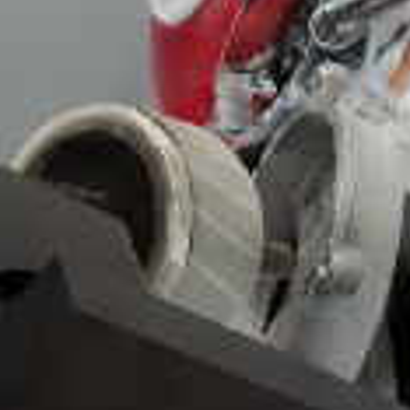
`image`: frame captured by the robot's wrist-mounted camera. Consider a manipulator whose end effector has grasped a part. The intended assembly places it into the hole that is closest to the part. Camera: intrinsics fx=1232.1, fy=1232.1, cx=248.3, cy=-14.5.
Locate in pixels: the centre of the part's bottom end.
(281, 262)
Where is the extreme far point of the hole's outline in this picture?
(305, 280)
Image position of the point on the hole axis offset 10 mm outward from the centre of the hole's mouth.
(270, 268)
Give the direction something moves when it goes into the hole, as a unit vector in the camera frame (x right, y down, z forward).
[0.91, 0.37, 0.20]
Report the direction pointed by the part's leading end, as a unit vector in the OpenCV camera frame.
[0.55, 0.28, 0.79]
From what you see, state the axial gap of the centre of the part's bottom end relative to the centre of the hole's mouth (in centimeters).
0.79 cm
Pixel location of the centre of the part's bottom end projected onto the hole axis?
(279, 271)
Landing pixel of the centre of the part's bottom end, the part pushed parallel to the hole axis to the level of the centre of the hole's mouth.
(313, 274)
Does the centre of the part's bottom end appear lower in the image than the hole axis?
No
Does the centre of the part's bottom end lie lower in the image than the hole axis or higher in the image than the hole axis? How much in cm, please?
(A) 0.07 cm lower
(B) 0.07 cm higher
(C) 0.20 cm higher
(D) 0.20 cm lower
C
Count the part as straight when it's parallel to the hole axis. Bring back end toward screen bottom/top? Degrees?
Toward screen top, 4.9°
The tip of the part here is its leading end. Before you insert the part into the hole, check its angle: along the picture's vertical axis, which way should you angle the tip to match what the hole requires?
Down
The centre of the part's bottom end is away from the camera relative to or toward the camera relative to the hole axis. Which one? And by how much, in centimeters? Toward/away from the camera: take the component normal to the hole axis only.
Hard to tell from this view: probably between 0.10 cm toward and 0.90 cm away. A closer look or another angle would help.
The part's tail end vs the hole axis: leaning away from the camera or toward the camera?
Toward
